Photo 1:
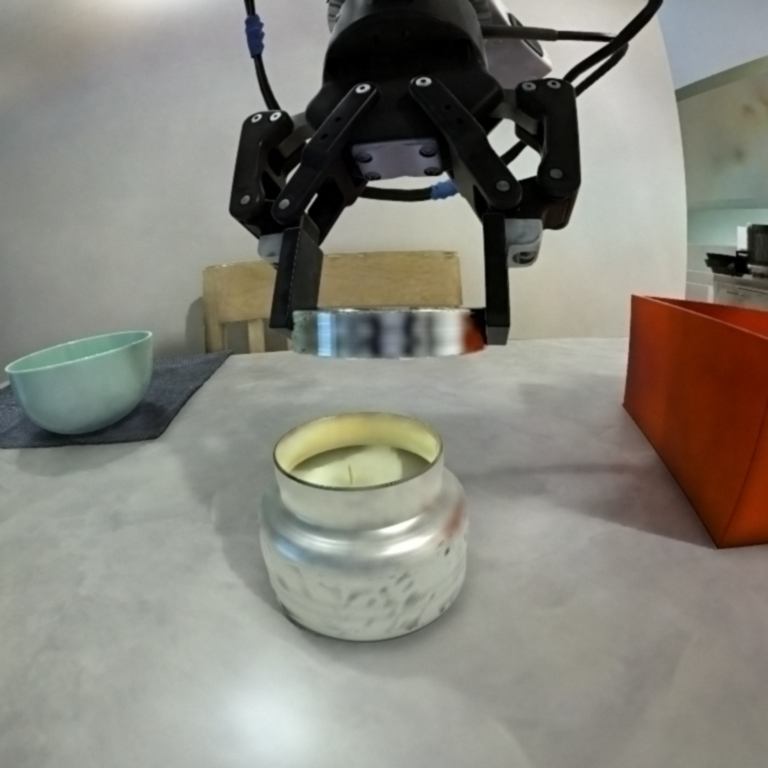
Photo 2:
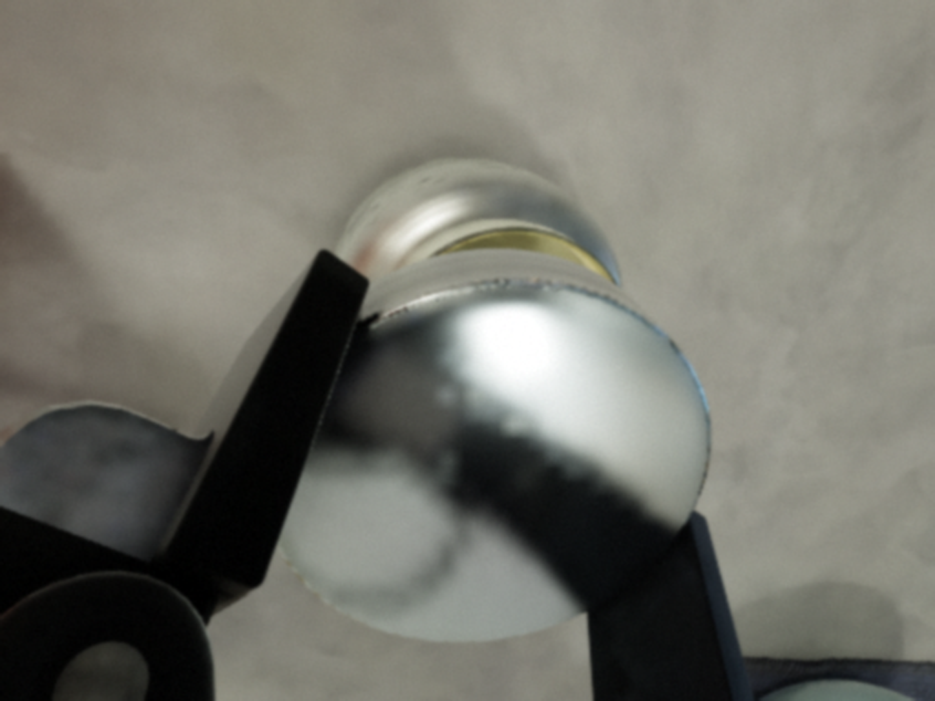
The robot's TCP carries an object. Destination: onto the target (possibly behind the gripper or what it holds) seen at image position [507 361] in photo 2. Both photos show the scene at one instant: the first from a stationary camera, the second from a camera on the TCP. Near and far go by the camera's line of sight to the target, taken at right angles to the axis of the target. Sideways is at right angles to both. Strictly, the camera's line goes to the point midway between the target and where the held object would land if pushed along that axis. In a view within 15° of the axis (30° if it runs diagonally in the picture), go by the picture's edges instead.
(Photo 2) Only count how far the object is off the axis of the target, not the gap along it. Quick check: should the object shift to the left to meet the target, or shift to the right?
It should shift to the right.
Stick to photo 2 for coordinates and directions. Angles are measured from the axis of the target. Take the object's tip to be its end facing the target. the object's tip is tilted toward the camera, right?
yes
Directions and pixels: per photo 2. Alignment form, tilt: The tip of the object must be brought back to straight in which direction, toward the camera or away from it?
The tip must be brought back 2° away from the camera.
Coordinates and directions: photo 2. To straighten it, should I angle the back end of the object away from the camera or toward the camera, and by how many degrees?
Toward the camera, 2 degrees
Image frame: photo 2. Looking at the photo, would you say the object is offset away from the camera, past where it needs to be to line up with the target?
No
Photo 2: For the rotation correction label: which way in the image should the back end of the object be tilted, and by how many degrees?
Right, 5°
